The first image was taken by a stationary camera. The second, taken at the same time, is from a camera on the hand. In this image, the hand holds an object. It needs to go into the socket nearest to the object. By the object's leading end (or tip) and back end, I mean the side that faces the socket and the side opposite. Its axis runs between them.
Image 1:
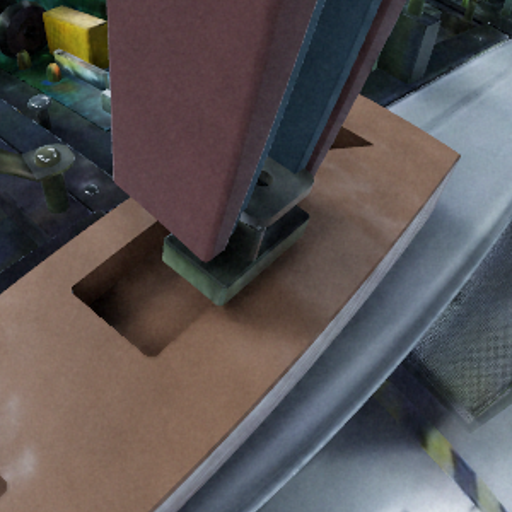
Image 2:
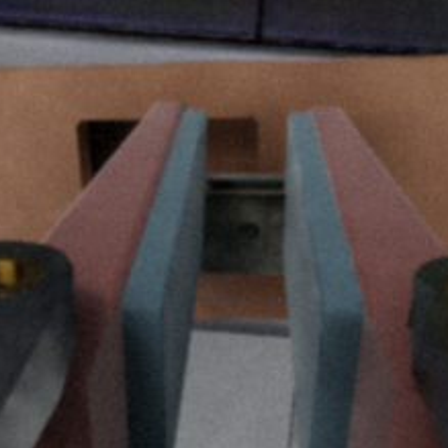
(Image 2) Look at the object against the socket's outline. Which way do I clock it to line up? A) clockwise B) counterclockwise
B

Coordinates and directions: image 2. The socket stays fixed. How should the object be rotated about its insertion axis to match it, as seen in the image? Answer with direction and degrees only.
counterclockwise 2 degrees

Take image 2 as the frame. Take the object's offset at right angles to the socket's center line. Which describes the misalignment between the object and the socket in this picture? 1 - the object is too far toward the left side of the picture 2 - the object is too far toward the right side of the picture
2

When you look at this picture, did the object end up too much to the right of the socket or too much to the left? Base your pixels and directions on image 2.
right

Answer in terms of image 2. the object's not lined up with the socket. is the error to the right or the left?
to the right

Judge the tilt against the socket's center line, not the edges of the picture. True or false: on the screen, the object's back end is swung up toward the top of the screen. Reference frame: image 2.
False

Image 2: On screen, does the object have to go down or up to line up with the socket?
Up

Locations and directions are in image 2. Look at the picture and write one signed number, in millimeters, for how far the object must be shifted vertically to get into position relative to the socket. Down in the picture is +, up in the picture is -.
-5 mm

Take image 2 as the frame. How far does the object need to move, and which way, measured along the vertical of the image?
5 mm toward the top
